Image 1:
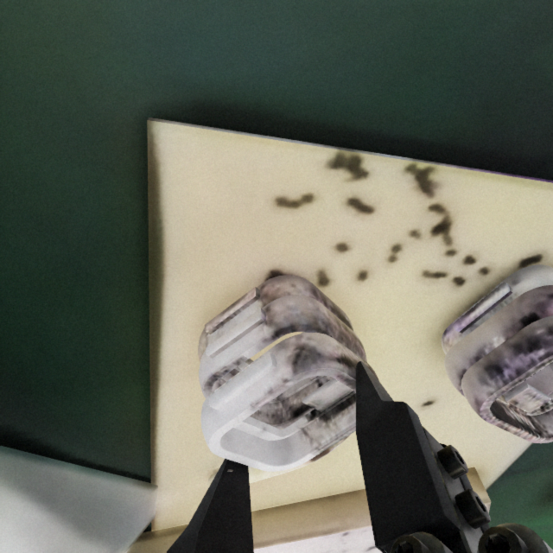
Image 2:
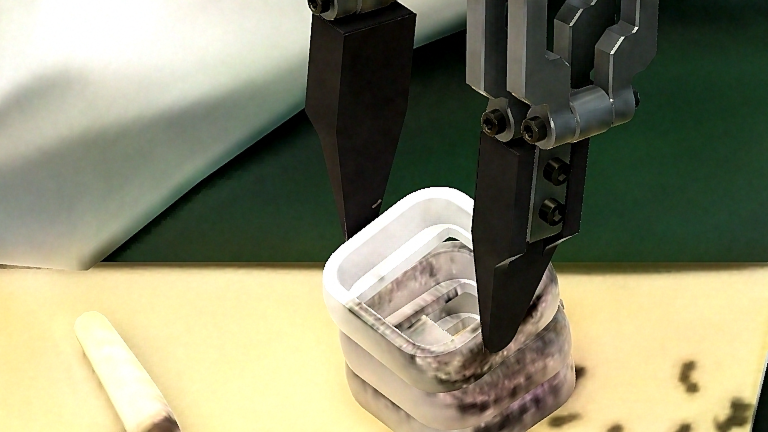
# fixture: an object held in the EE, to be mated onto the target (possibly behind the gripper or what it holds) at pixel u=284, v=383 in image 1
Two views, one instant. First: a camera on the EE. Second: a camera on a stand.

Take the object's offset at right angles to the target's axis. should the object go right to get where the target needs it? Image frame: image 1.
no

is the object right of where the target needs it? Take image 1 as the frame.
yes

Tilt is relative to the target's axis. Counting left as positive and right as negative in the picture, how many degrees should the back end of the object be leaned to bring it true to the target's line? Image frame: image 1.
7°

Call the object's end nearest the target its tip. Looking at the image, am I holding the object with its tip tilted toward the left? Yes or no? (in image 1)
Yes

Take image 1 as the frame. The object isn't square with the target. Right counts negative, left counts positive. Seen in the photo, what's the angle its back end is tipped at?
-7°

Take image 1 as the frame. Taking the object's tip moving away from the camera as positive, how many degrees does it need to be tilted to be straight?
3°

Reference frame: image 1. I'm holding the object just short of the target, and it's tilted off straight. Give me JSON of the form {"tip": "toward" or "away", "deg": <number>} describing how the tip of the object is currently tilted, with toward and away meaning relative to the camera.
{"tip": "toward", "deg": 3}
